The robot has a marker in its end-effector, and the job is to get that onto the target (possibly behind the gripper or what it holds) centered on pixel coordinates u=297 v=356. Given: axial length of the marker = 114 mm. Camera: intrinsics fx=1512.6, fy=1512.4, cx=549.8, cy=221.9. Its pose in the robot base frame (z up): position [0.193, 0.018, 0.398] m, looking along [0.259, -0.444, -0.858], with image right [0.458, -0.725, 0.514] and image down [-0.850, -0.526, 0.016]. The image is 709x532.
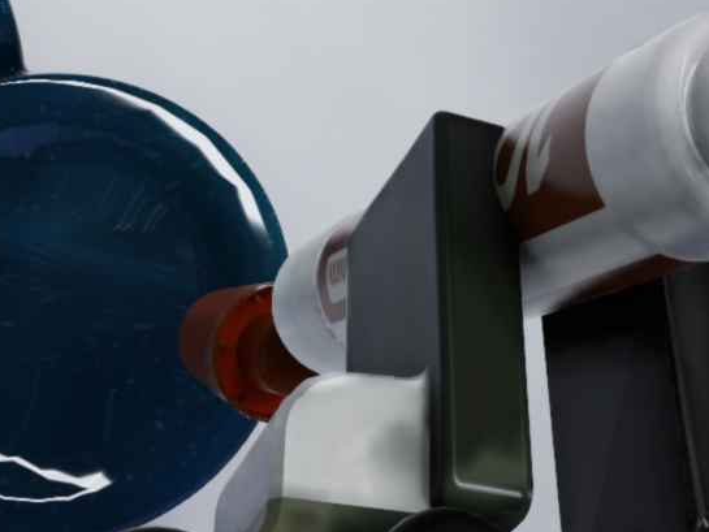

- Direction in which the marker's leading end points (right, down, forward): [-0.45, 0.20, 0.87]
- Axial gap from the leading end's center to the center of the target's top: 10.8 mm
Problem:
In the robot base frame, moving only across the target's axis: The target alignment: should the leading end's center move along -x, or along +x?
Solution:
-x
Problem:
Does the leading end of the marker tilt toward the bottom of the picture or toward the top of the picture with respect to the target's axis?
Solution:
Down
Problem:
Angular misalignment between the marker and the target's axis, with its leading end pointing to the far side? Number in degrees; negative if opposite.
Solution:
+6.4
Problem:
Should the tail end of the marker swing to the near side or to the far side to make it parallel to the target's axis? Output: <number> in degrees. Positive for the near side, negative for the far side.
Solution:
-6.4
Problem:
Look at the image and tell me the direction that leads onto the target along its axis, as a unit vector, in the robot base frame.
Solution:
[0.00, 0.00, -1.00]
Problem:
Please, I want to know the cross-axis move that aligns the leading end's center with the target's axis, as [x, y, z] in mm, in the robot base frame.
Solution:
[-7.0, -2.5, 0.0]
